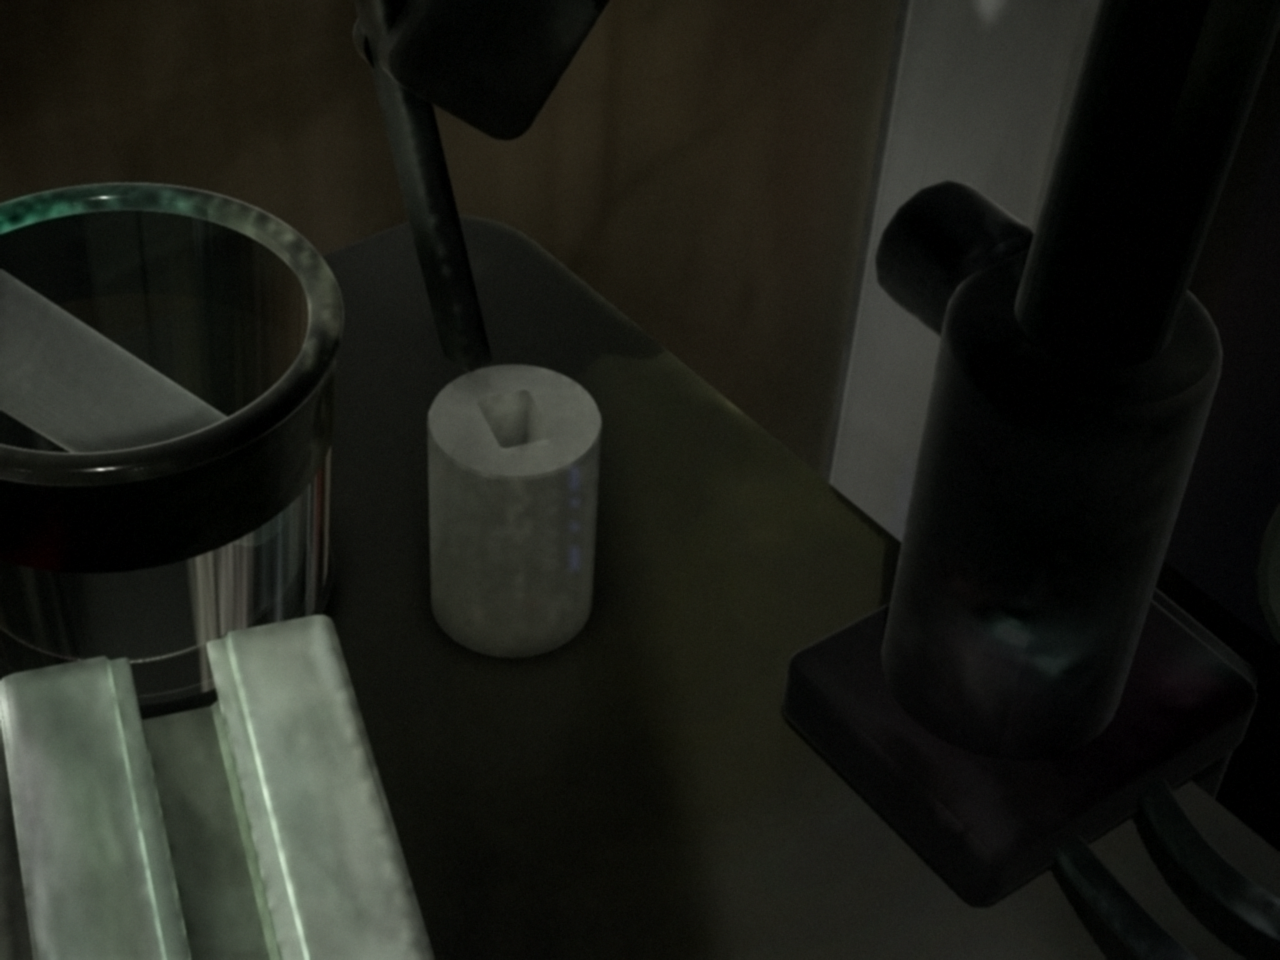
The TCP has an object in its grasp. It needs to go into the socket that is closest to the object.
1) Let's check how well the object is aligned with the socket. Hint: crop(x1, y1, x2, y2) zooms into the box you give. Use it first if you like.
crop(250, 130, 670, 550)
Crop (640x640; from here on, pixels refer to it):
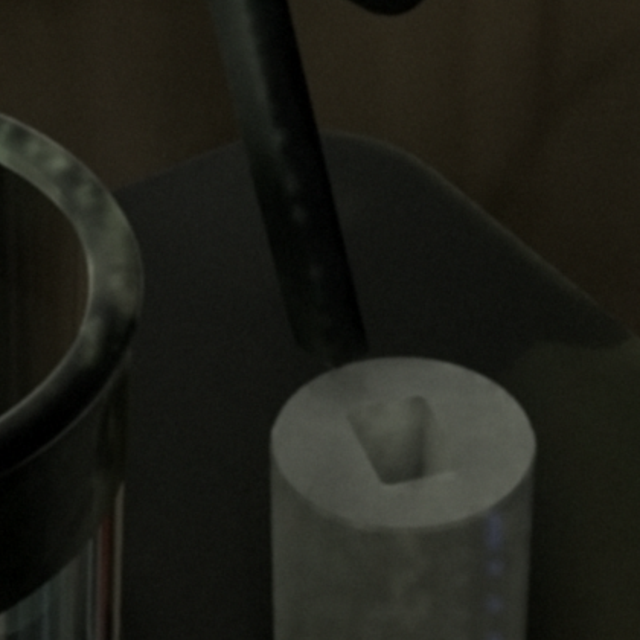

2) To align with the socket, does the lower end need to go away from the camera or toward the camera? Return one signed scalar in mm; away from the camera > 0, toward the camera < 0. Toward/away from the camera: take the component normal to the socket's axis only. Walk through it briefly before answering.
Lower end at [332, 350], socket at [403, 439]
Gap along the axis ≈ 7.2 mm
Pushed straight in, it lands at [333, 410]
Its miss has a component of 28.5 px away from the camera
Scale that way ≈ 6.95 px/mm
Offset = 28.5 / 6.95 = 4.1 mm
=> -4.1

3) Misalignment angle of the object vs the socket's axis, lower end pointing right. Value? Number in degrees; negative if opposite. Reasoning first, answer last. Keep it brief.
Lower end at [332, 350]
30 mm back along its center line: [260, 55]
If it were straight, that would be at [331, 80]
The difference has a component of 72.2 px left
At about 11.58 px/mm, that's 72.2 / 11.58 = 6.2 mm
Its top leans asin(6.2 / 30) = 12° that way, so its lower end points right
=> +12

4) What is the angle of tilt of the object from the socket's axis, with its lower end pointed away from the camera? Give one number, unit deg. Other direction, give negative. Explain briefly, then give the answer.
If it were straight, the object would be seen about 51° from end-on
It's seen about 62° from end-on
Its top leans 62 - 51 = 11° away from the camera, so its lower end points toward the camera
=> -11

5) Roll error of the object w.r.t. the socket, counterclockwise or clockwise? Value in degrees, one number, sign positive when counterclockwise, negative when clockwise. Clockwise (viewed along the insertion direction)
+14

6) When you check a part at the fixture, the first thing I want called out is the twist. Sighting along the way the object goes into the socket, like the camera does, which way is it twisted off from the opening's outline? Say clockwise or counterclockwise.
counterclockwise

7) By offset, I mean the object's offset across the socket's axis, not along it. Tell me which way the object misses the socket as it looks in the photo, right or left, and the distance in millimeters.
Left, 6.6 millimeters

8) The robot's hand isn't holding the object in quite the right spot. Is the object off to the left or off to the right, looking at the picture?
It's off to the left.

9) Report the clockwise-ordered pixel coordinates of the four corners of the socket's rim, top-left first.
[343, 411], [423, 394], [464, 468], [383, 486]

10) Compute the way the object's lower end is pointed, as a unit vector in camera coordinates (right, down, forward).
[0.17, 0.83, 0.54]

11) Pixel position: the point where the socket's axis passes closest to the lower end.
[404, 379]
